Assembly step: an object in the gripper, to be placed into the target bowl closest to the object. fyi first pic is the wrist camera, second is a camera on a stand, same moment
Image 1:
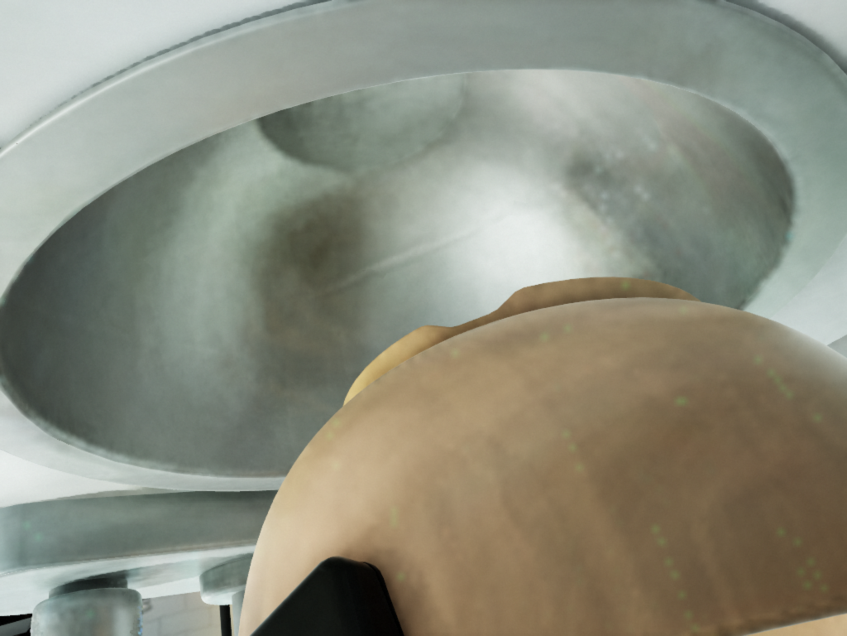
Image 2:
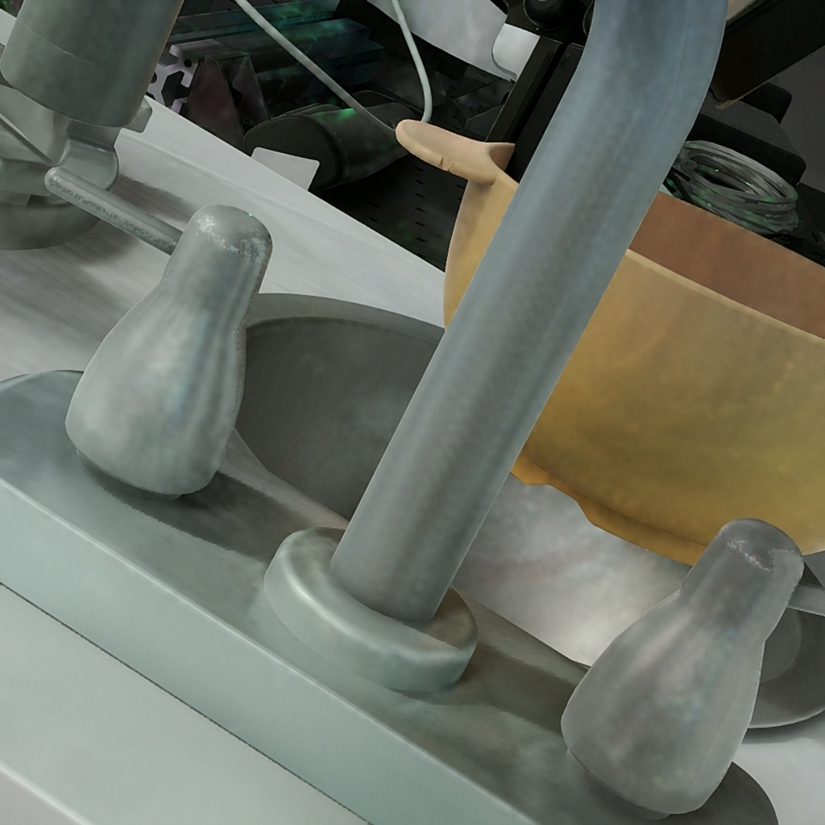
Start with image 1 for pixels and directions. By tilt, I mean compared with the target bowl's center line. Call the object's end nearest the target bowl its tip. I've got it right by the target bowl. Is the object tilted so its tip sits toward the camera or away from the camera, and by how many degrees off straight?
Tip away from the camera, 7°
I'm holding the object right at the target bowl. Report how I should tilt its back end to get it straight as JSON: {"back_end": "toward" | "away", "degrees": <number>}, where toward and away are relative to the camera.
{"back_end": "away", "degrees": 7}
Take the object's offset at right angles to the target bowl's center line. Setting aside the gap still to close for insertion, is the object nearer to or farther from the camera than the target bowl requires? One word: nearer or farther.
farther
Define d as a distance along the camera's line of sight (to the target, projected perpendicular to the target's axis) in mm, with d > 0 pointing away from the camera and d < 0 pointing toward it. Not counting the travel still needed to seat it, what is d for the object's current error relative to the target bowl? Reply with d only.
8.9
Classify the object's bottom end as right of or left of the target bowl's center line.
Right
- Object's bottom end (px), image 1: (528, 391)
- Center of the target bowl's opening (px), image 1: (416, 350)
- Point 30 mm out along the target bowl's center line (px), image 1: (450, 501)
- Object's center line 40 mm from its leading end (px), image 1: (592, 597)
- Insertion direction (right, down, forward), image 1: [-0.20, -0.87, 0.45]
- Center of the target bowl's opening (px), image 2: (516, 487)
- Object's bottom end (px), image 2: (623, 491)
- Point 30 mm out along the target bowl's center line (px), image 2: (577, 375)
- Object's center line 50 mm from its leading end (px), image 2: (722, 289)
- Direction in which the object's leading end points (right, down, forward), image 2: [-0.40, 0.88, 0.26]
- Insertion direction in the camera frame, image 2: [-0.42, 0.83, 0.36]
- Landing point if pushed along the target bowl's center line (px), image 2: (601, 530)
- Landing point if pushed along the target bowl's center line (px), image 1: (515, 344)
